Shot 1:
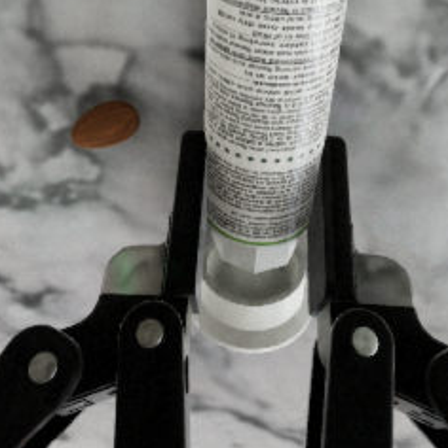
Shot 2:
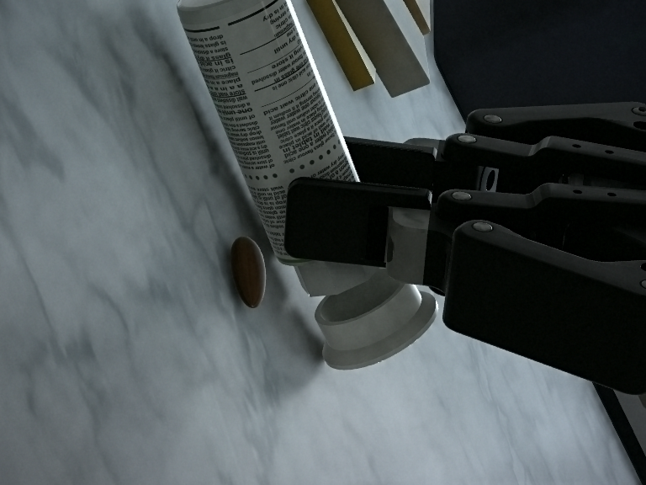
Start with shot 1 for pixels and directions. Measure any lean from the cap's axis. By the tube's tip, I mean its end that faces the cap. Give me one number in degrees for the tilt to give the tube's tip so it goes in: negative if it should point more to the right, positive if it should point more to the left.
-2°
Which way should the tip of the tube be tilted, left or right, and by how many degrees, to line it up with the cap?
Right, 2 degrees
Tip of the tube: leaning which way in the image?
Left
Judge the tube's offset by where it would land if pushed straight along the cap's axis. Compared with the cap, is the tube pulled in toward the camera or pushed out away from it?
Pushed out
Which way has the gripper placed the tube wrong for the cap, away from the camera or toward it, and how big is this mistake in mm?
Away from the camera, 2.2 mm.
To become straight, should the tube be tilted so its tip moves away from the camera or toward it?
It should be tilted so its tip moves toward the camera.
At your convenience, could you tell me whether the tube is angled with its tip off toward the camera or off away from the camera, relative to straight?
Away
